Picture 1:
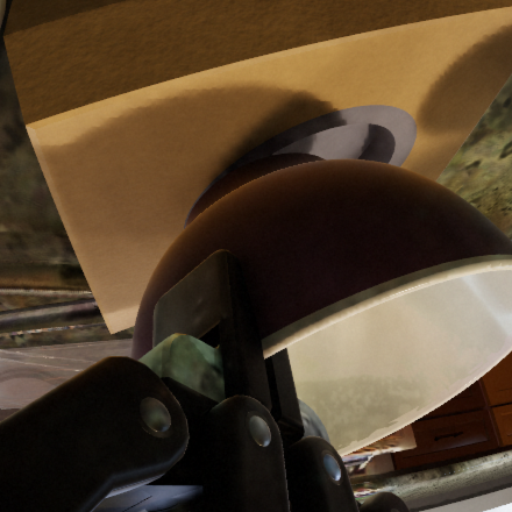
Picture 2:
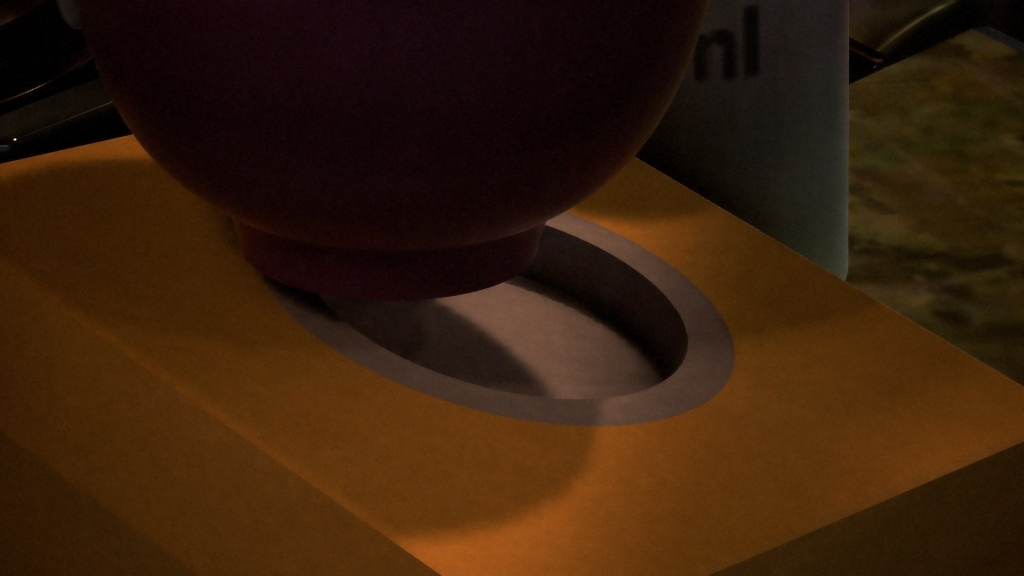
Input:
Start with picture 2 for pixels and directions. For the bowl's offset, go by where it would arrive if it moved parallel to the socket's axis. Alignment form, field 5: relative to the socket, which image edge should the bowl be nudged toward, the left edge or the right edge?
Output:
Right edge
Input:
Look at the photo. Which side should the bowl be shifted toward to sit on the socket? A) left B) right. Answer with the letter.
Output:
B
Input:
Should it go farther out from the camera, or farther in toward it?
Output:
Farther out from the camera, 10.0 mm.
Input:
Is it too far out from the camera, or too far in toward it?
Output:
Too far in toward the camera, 10.0 mm.
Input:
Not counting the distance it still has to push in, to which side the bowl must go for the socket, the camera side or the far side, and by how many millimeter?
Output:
To the far side, 10.0 mm.
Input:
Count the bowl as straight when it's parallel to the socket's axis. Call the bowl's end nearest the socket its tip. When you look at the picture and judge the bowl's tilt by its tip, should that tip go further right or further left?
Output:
The tip should go further left.
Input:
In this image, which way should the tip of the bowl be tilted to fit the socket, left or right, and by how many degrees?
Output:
Left, 13.0 degrees
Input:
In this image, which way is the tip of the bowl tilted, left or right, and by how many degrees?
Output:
Right, 13.0 degrees
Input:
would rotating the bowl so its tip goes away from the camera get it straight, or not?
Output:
yes
